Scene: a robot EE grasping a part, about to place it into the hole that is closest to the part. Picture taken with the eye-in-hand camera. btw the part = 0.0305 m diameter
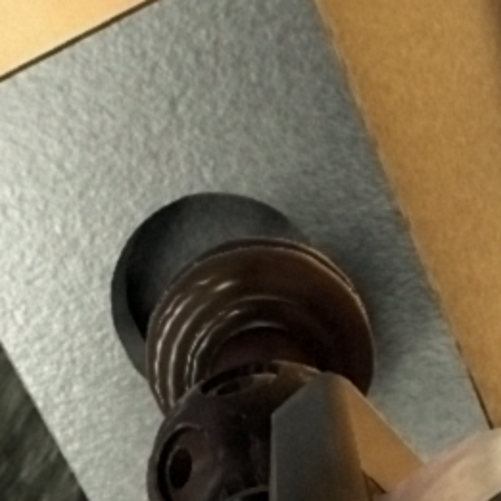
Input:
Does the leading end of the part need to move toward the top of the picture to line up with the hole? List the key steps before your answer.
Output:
Leading end at [258, 342], hole at [220, 306]
Gap along the axis ≈ 6.9 mm
Pushed straight in, it lands at [261, 332]
Its miss has a component of 26.0 px toward the bottom of the picture
Scale that way ≈ 6.99 px/mm
Offset = 26.0 / 6.99 = 3.7 mm
=> yes
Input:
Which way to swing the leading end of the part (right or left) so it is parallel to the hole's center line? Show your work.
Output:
Leading end at [258, 342]
30 mm back along its center line: [265, 427]
If it were straight, that would be at [243, 398]
The difference has a component of 20.8 px right
At about 8.61 px/mm, that's 20.8 / 8.61 = 2.4 mm
Its rear end leans asin(2.4 / 30) = 5° that way, so its leading end points left
=> right
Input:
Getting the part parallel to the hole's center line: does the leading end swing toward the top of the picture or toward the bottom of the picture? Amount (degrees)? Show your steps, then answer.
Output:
Leading end at [258, 342]
30 mm back along its center line: [265, 427]
If it were straight, that would be at [243, 398]
The difference has a component of 29.3 px toward the bottom of the picture
At about 8.38 px/mm, that's 29.3 / 8.38 = 3.5 mm
Its rear end leans asin(3.5 / 30) = 7° that way, so its leading end points toward the top of the picture
=> 7° down
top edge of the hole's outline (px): [215, 190]
